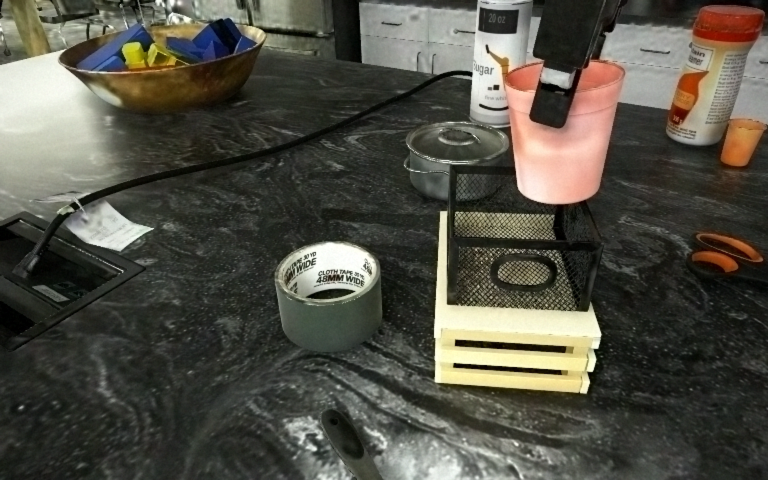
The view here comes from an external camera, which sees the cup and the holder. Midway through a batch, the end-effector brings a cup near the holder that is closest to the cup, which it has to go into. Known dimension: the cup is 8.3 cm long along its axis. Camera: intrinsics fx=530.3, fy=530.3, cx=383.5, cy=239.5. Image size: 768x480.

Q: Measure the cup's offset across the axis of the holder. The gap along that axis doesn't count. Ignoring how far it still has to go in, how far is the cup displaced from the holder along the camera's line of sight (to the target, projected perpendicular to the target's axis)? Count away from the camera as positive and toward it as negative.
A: +14.3 mm
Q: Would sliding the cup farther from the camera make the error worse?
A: Yes
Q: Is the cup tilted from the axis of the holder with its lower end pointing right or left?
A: right
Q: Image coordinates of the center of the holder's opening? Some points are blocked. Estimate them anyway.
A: [517, 198]
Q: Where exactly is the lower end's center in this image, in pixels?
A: [557, 187]
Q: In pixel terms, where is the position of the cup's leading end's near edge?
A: [555, 205]
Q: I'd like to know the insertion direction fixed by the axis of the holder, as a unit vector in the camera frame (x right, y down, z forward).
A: [0.02, 0.83, 0.55]
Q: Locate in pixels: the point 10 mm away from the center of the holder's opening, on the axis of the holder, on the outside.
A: [518, 186]
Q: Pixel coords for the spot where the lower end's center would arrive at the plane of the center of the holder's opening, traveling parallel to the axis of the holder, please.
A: [556, 194]
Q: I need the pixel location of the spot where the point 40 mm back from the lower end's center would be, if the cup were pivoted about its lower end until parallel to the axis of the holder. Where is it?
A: [566, 135]
